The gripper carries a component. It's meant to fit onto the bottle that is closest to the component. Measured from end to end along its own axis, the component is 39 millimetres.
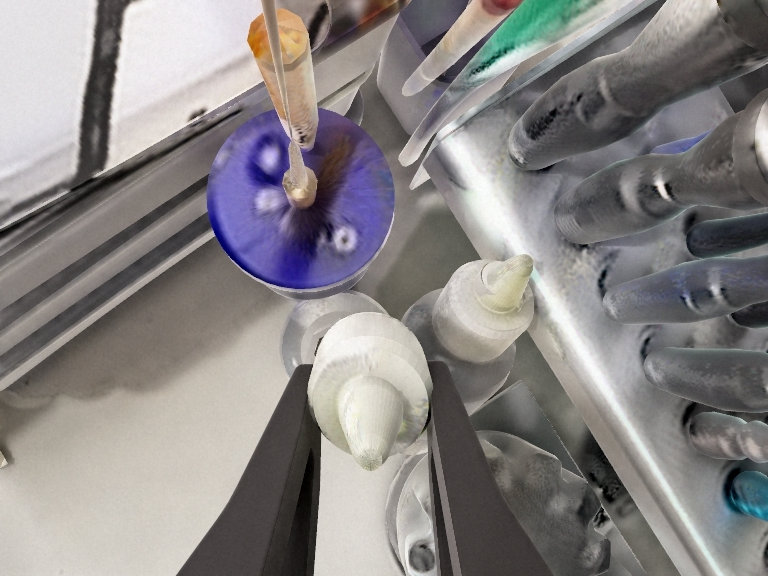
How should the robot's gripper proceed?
Tilt the component's tail end 4° right and 12° up in the image, pivoting on its leading end. Move the component 5.9 mm left and 1.4 mm down in the image. Then push it straight on.
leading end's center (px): (370, 364)
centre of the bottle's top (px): (342, 359)
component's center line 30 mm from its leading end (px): (366, 427)
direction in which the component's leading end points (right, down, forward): [0.00, -0.20, 0.98]
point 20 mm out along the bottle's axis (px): (342, 371)
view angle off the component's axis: 19°
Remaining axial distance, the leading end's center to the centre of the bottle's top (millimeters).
Hard to tell from nearly end-on: about 17 to 32 mm. A side view would help.
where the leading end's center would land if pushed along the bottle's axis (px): (366, 353)
